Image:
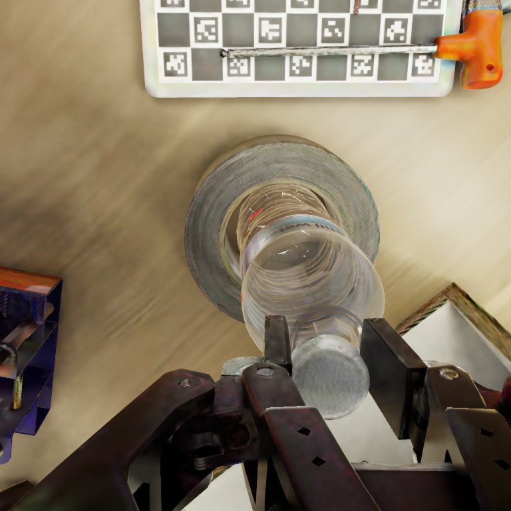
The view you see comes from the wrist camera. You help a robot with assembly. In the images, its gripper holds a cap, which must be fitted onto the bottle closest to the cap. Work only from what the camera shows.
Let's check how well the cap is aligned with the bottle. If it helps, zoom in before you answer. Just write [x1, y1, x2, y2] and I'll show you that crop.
[250, 280, 410, 440]
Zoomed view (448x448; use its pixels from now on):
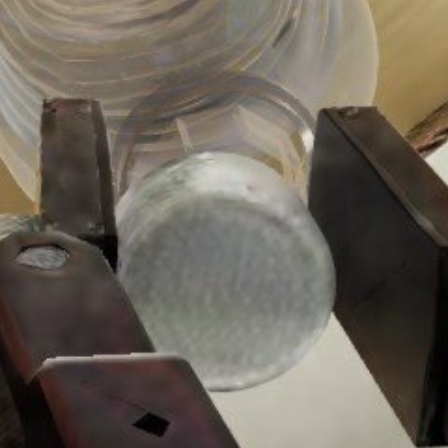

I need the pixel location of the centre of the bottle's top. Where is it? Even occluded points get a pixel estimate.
(228,205)

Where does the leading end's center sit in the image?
(208,251)

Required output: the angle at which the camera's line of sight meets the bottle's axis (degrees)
32

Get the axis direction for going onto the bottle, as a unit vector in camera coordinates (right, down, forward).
[-0.04, -0.32, 0.95]

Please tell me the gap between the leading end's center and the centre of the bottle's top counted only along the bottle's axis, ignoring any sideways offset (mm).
12.1

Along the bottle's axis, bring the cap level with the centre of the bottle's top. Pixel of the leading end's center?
(192,200)

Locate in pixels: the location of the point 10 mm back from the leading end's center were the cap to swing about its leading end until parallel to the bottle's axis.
(223,299)

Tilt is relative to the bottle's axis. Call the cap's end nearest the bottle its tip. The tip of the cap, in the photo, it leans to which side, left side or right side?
left

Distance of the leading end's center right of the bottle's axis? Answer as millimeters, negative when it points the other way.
-4.1

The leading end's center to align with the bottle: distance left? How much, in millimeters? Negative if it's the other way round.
-4.1

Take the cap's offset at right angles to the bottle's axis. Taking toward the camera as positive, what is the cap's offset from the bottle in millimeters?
2.3 mm

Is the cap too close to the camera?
Yes.
